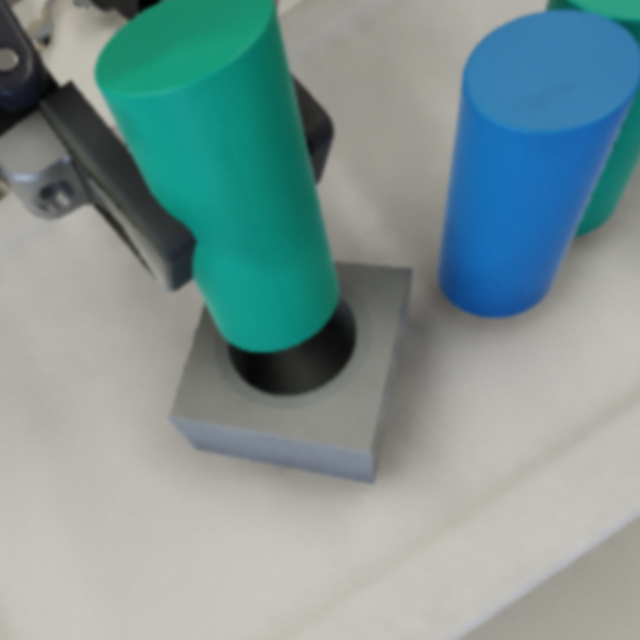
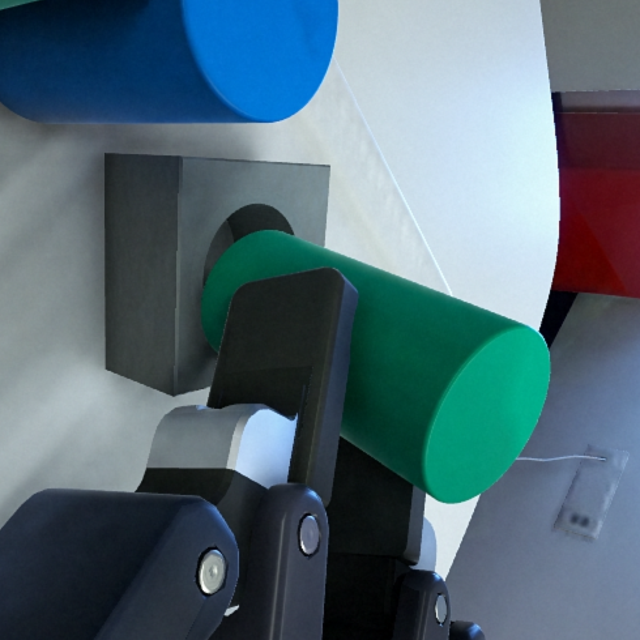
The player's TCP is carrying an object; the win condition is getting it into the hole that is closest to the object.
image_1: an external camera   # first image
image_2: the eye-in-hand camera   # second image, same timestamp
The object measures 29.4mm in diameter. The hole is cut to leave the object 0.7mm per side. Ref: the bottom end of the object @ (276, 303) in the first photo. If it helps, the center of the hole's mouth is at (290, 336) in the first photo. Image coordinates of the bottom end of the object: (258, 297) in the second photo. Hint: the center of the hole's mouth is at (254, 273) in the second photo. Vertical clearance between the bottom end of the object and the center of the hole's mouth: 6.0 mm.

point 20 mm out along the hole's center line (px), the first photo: (277, 288)
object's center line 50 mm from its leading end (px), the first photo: (200, 92)
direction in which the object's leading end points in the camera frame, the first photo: [0.29, 0.49, 0.82]
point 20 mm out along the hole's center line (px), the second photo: (325, 287)
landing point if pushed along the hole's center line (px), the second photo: (238, 292)
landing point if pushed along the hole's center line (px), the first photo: (280, 316)

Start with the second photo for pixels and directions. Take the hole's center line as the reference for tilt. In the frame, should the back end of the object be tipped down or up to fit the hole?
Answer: up

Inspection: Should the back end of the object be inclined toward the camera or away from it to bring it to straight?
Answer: The back end should be inclined 8° away from the camera.

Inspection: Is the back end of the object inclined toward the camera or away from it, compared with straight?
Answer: The back end is inclined 8° toward the camera.

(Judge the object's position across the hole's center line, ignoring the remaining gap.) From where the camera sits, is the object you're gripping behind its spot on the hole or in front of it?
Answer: In front
